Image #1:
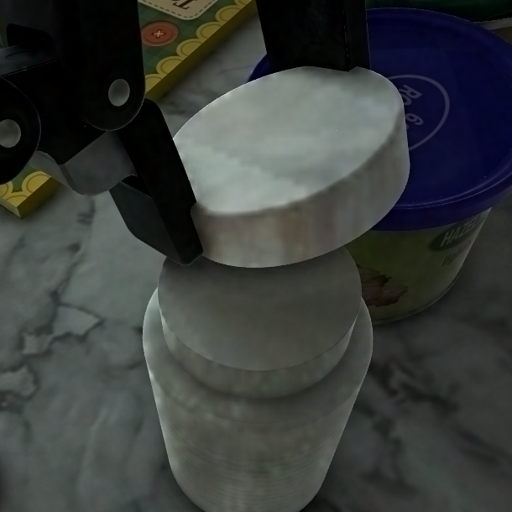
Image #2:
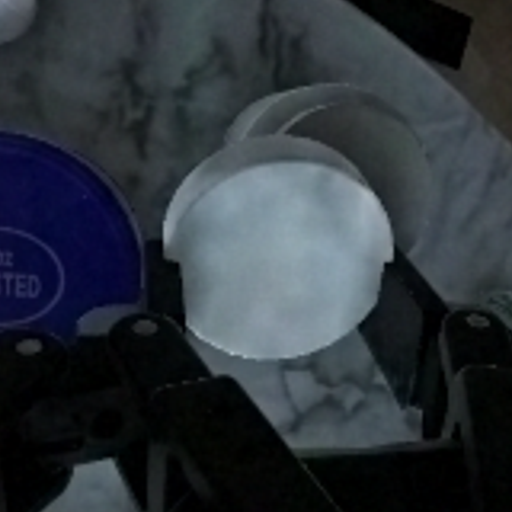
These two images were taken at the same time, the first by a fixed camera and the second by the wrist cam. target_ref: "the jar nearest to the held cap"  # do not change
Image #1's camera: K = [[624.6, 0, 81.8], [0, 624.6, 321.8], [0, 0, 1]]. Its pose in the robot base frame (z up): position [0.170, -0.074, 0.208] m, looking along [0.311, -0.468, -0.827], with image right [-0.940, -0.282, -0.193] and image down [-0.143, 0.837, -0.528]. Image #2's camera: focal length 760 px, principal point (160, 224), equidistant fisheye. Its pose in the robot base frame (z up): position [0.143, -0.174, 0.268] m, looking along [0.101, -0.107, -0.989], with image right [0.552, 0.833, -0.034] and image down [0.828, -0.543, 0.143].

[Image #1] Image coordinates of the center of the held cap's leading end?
(285, 187)

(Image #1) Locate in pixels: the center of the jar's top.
(255, 283)

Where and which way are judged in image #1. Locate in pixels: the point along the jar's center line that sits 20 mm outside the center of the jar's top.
(259, 219)

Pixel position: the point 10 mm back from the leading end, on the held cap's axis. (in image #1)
(275, 148)

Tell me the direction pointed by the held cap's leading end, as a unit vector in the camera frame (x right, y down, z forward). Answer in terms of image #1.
[0.42, 0.64, 0.65]

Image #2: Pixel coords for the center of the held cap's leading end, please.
(271, 236)

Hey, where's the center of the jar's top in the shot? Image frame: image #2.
(349, 193)

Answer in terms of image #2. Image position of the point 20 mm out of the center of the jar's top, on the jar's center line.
(369, 203)

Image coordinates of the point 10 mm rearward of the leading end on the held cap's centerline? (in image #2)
(279, 258)

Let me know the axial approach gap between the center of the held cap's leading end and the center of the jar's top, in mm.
7.5 mm

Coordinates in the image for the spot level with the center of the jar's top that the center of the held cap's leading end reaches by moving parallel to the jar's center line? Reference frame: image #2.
(268, 231)

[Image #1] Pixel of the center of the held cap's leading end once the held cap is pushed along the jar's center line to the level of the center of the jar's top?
(282, 211)

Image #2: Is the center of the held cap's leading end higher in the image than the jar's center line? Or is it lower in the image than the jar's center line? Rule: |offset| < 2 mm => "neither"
Lower

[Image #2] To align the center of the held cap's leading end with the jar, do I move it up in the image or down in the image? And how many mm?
Up, 8.8 mm

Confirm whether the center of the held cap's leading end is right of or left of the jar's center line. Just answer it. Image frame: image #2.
Left

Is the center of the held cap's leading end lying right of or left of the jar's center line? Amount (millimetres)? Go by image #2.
Left, 18.5 mm

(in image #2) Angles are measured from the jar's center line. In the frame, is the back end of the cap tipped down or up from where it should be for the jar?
down

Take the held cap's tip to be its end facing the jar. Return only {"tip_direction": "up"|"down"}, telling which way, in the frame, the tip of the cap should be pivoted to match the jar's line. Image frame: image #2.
{"tip_direction": "down"}

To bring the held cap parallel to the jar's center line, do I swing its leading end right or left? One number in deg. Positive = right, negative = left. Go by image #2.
4

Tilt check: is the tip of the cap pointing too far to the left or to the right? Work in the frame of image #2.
left
